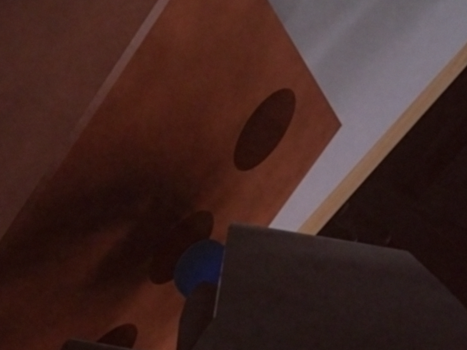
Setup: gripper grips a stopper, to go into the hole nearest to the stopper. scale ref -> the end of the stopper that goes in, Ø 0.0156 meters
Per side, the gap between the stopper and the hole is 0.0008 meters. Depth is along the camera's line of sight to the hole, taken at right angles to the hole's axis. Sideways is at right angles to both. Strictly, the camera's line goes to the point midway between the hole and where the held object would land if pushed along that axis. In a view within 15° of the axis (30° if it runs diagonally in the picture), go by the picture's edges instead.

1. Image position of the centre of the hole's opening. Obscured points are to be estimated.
[182, 248]
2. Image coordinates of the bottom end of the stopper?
[195, 263]
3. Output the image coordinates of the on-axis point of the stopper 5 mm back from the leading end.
[213, 278]
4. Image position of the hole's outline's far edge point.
[195, 259]
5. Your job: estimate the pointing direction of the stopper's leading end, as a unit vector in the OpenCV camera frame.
[-0.65, -0.49, 0.58]
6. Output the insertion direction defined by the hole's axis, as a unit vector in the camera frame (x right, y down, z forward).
[-0.71, -0.57, 0.41]
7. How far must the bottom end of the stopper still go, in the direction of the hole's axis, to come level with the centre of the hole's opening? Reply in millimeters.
5 mm
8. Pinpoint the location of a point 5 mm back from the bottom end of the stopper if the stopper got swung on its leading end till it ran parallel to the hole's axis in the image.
[214, 280]
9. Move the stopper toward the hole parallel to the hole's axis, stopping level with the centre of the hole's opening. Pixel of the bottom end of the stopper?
[177, 248]
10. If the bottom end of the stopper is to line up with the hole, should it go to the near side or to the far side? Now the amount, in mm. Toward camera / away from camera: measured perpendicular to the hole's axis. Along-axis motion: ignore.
2 mm to the far side
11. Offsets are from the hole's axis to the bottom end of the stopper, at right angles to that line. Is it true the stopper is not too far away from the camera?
Yes
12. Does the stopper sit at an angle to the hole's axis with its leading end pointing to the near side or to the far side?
Far side
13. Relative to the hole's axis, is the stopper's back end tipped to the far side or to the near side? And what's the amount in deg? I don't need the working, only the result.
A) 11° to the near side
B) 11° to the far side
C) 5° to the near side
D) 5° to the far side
A
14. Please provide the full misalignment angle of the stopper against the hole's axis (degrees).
11
